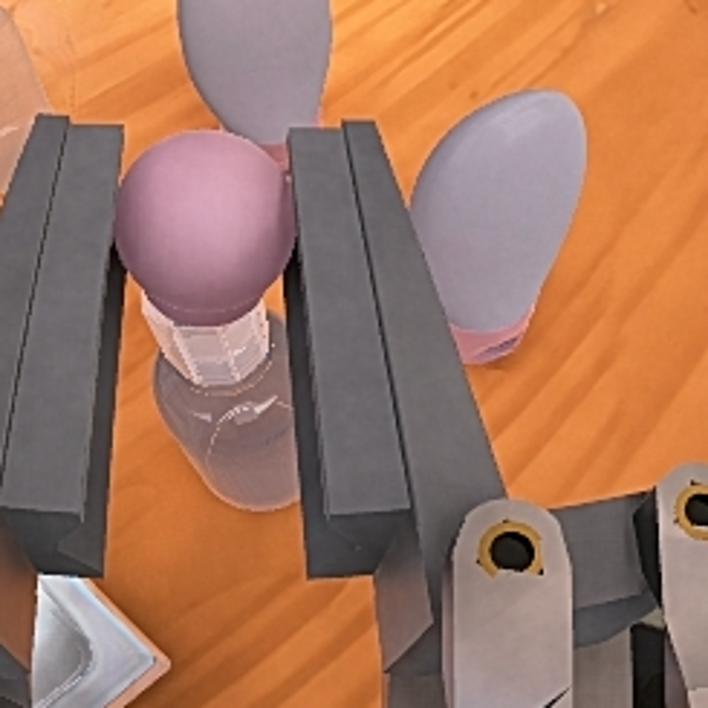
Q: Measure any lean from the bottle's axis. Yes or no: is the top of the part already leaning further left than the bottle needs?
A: no
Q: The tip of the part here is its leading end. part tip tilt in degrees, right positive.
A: -11
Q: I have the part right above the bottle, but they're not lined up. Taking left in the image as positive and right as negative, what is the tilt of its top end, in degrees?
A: -11°
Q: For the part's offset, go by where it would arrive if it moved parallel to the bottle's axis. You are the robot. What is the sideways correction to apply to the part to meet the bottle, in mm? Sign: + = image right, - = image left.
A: -1.6 mm
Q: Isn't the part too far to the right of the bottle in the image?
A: Yes
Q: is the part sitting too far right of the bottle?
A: yes
